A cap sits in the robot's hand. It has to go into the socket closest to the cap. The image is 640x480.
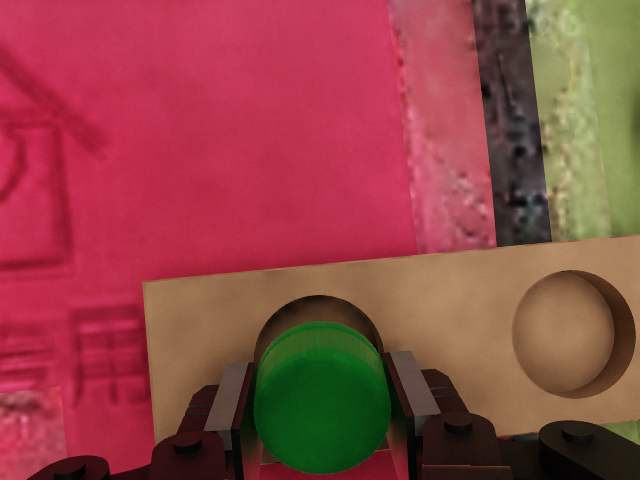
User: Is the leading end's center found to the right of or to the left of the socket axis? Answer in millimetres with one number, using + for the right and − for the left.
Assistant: -0.1
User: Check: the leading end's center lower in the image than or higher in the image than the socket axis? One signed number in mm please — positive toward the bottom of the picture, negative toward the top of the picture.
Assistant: 3.8
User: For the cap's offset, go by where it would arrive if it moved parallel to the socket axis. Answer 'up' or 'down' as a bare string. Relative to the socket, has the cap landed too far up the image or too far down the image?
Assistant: down
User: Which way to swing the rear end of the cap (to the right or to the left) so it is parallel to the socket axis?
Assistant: right
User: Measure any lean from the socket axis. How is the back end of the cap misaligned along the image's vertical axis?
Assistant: Tilted down
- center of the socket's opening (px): [319, 361]
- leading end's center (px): [320, 379]
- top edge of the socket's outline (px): [319, 294]
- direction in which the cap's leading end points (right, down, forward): [-0.02, -0.25, 0.97]
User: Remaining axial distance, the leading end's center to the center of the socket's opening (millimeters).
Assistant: Unclear from nearly end-on: about 3 to 20 mm. A side view would help.
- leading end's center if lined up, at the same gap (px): [321, 363]
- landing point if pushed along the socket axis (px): [319, 376]
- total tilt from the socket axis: 18°
